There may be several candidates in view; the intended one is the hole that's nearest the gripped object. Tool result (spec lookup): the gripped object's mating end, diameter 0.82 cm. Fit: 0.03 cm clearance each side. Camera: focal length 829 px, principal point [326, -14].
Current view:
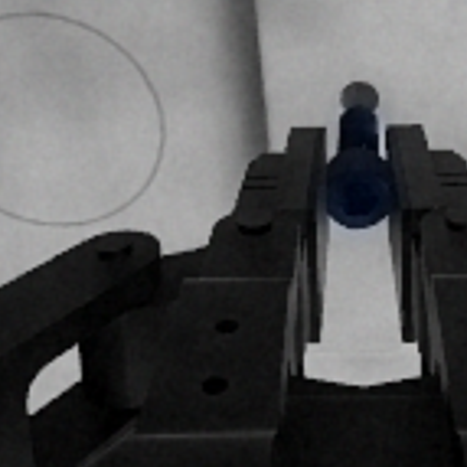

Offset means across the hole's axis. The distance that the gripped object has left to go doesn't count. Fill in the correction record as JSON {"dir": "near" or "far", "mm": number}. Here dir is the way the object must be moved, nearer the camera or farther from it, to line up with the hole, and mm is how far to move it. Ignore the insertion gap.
{"dir": "far", "mm": 4}
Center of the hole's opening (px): [359, 99]
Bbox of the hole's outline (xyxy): [340, 82, 378, 116]
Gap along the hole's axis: 19 mm
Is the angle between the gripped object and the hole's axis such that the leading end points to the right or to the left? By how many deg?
0 degrees
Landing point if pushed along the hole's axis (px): [359, 82]
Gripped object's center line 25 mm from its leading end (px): [357, 191]
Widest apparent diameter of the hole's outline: 38 px
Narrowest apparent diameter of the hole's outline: 34 px
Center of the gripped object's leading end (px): [358, 121]
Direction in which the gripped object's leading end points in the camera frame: [0.05, -0.36, 0.93]
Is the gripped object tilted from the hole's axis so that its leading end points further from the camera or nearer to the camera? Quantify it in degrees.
Nearer, 2 degrees
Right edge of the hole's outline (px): [378, 99]
